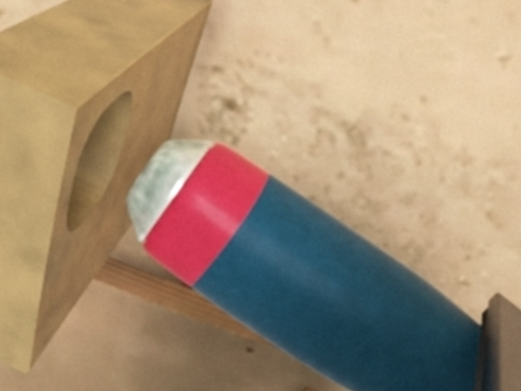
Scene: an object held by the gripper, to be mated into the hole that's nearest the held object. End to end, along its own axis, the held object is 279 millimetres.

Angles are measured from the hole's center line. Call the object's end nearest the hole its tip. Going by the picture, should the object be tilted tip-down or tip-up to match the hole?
tip-down
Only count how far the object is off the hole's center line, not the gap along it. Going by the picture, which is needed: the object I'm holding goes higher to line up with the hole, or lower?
lower
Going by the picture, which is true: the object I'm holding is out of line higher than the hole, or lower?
higher
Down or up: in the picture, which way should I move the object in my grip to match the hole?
down
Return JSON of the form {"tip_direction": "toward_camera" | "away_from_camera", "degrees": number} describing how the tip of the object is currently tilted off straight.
{"tip_direction": "toward_camera", "degrees": 6}
